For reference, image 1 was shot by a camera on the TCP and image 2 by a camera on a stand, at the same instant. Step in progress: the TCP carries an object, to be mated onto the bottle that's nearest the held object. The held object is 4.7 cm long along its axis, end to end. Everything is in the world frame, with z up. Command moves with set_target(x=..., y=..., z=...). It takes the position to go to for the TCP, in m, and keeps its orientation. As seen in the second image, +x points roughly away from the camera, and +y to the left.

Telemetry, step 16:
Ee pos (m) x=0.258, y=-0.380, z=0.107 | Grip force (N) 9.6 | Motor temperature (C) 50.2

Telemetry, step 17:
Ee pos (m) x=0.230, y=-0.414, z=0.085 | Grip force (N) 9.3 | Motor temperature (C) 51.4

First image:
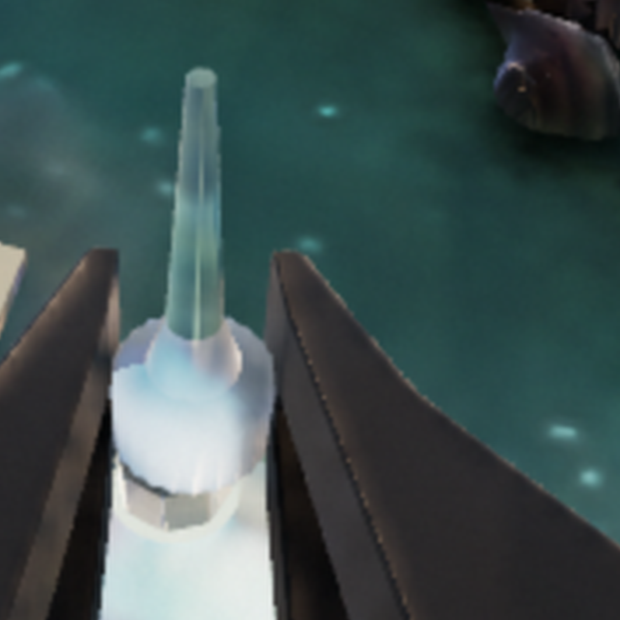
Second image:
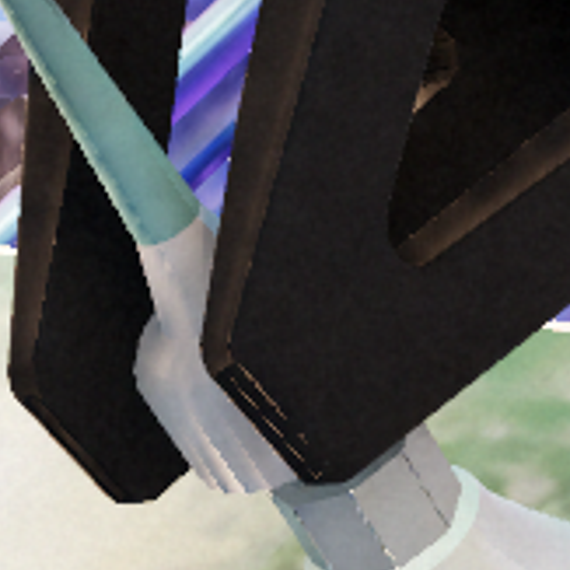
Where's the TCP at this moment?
x=0.230, y=-0.414, z=0.085

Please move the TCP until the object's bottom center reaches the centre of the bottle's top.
set_target(x=0.229, y=-0.416, z=0.082)

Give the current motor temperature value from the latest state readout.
51.4 C
